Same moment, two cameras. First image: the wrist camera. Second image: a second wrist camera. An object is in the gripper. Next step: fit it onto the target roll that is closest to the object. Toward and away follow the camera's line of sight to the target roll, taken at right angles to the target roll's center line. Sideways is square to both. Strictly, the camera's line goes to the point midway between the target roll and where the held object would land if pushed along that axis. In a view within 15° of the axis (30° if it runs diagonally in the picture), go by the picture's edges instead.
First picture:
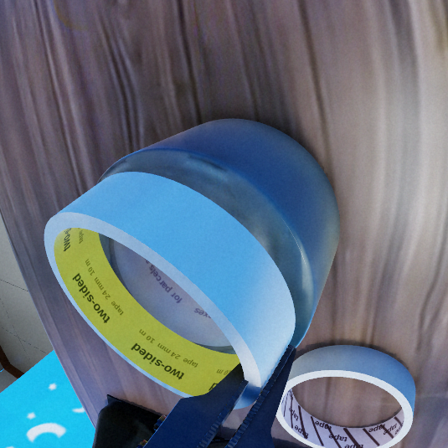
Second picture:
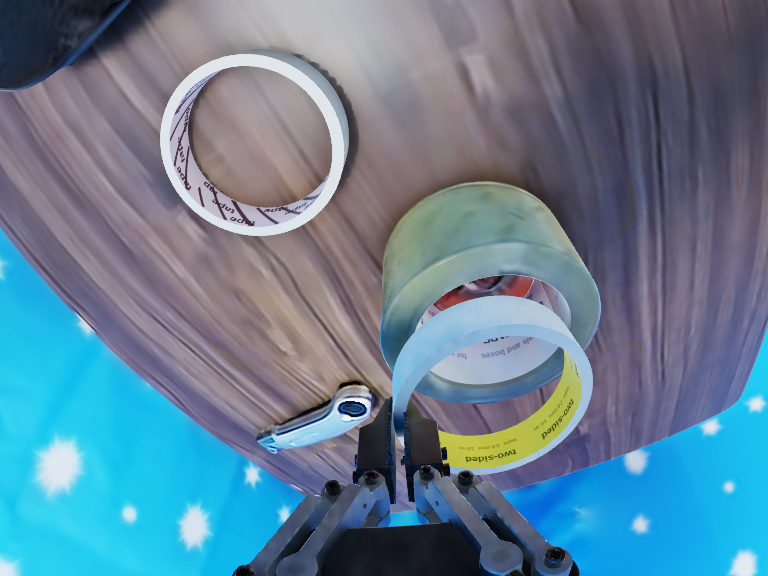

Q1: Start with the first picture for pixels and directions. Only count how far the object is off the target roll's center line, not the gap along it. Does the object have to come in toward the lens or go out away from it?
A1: out

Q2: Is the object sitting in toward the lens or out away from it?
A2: in

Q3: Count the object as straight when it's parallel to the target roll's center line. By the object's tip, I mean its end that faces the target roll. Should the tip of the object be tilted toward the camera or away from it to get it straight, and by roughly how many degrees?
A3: Away from the camera, 13°

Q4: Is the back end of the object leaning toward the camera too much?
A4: No
